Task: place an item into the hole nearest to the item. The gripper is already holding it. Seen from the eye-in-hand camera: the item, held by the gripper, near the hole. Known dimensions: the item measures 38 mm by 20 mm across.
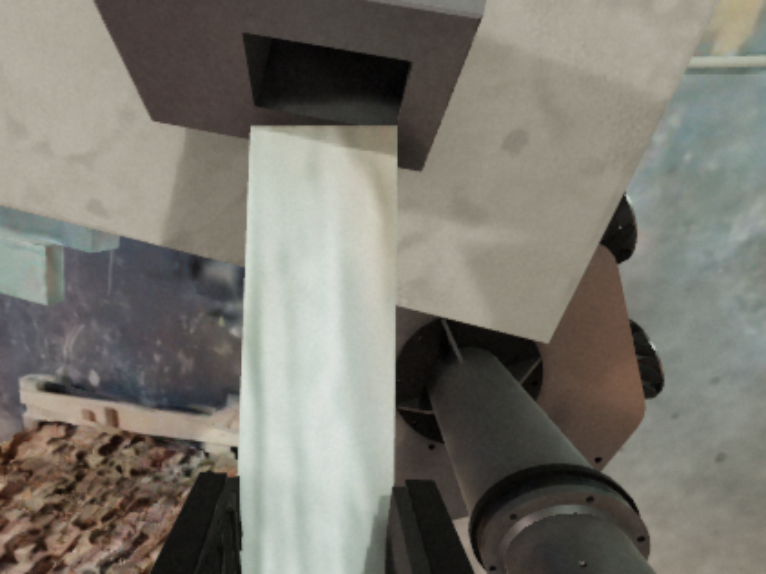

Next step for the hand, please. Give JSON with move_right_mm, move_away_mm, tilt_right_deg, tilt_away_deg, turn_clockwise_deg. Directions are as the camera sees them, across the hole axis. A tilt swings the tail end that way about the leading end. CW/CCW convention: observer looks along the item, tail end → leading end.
{"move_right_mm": -3.4, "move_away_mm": -16.0, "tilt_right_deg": -12, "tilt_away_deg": -2, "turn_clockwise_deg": 0}
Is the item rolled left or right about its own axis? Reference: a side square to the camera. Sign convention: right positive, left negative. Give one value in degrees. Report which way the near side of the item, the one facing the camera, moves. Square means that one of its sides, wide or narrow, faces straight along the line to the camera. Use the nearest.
0
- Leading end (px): [322, 150]
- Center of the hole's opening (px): [325, 86]
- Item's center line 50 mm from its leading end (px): [318, 325]
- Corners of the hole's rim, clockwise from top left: [241, 32], [413, 61], [395, 131], [254, 106]
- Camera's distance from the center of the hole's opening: 12.8 cm
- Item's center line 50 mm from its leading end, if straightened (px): [281, 318]
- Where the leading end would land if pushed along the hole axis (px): [326, 135]
